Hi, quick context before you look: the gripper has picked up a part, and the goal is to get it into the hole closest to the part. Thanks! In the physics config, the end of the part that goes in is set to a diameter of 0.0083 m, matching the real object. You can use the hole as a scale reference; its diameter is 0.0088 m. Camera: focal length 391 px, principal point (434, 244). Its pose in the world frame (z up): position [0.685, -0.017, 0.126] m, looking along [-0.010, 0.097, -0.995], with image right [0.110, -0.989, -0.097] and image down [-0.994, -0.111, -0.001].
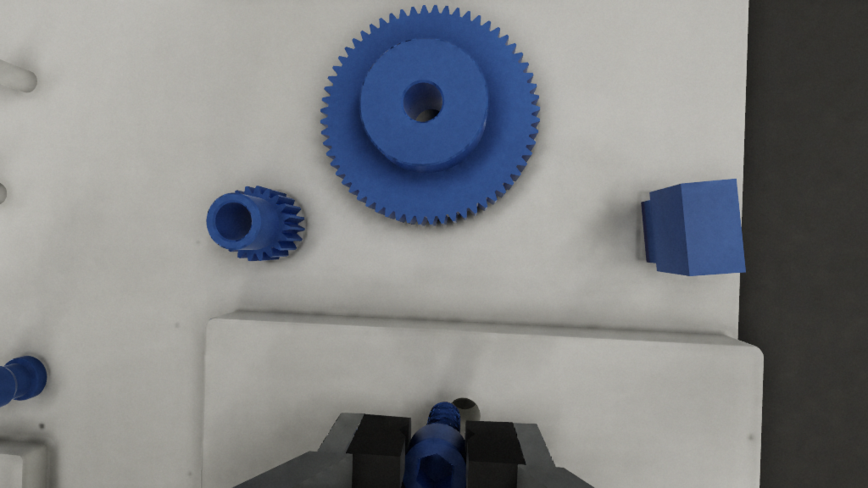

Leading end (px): (444, 416)
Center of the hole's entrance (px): (463, 414)
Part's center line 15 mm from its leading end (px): (440, 442)
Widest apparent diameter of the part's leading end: 33 px
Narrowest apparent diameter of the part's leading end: 31 px
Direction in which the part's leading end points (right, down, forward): [0.10, 0.07, 0.99]
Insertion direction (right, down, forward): [0.10, 0.00, 1.00]
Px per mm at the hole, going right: 3.7
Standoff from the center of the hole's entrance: 4.4 mm
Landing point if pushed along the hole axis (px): (446, 409)
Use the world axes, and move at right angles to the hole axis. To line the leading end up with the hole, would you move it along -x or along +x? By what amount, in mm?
-x, 0.6 mm
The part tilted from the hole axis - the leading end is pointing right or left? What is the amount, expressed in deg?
0°
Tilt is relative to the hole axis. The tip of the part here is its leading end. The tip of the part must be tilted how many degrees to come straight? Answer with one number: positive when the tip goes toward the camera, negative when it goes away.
+4°
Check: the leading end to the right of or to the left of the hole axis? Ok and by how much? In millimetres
Left, 4.8 mm
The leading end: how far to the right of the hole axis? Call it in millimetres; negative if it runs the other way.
-4.8
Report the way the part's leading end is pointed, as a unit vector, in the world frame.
[-0.07, -0.01, -1.00]
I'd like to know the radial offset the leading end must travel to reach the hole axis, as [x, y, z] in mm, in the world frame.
[-0.6, -4.8, 0.0]
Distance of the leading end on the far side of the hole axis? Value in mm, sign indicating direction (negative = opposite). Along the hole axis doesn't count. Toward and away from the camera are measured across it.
-0.6
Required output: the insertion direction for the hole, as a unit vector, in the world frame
[0.00, 0.00, -1.00]
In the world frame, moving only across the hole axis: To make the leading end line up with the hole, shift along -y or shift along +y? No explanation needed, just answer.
-y
